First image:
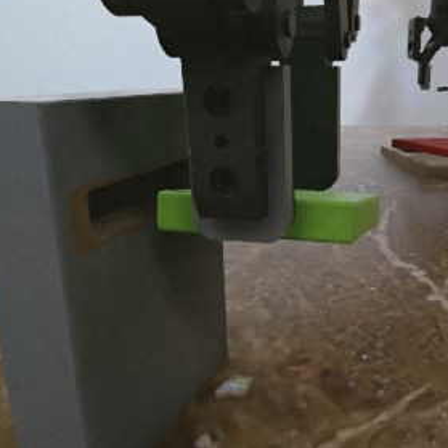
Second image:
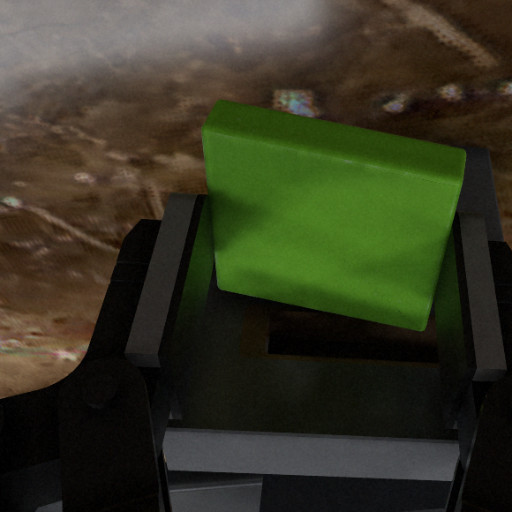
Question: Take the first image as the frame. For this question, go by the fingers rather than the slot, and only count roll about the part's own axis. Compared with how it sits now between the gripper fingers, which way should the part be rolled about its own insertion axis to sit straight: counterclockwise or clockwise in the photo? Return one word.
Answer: counterclockwise
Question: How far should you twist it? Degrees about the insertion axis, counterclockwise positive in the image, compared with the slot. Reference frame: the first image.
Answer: +10.3
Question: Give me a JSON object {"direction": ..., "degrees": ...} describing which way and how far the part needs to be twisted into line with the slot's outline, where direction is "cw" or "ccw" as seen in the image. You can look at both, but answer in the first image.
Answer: {"direction": "ccw", "degrees": 10.3}
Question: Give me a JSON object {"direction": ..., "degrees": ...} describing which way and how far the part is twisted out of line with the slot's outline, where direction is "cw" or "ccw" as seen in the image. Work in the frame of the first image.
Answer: {"direction": "cw", "degrees": 10.3}
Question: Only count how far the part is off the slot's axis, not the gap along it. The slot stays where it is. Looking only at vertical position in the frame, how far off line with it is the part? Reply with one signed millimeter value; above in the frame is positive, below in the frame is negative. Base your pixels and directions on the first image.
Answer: -2.3 mm
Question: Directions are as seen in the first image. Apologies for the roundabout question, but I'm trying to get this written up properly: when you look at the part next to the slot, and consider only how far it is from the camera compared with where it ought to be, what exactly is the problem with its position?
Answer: It's too far from the camera
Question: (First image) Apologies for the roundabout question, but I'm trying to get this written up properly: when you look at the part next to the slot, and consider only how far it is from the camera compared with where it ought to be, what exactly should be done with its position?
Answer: Move it closer to the camera
